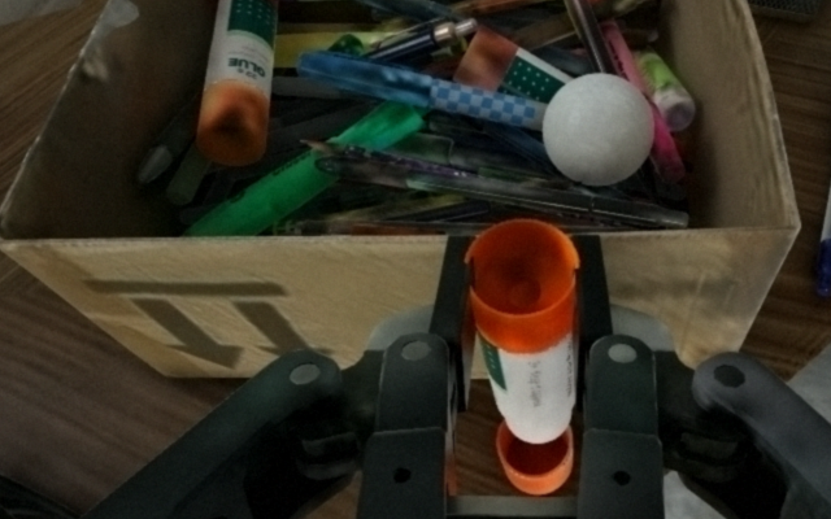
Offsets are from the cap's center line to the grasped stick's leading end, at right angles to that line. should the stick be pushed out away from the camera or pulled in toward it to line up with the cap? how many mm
pulled in toward the camera, 8.4 mm

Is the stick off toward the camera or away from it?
away

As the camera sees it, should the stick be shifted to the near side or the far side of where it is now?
the near side

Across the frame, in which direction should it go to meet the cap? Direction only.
left
